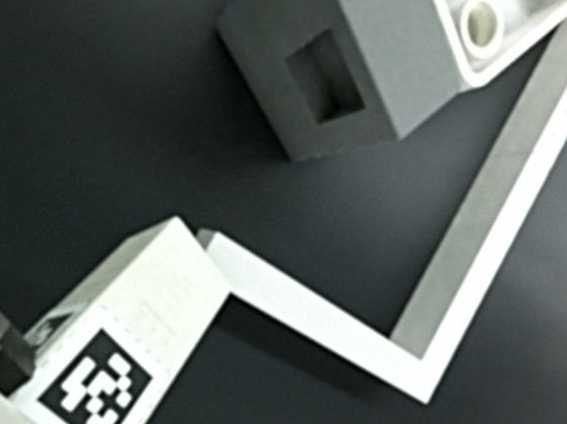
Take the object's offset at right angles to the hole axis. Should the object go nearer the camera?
No
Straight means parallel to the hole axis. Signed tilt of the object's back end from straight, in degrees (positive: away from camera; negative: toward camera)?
-31°
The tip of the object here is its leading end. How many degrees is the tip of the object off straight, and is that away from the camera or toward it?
31°, away from the camera
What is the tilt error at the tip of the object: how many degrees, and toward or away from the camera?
31° away from the camera
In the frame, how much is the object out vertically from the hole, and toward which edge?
21 mm, toward the bottom edge
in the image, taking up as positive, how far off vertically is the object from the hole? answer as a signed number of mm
-21 mm
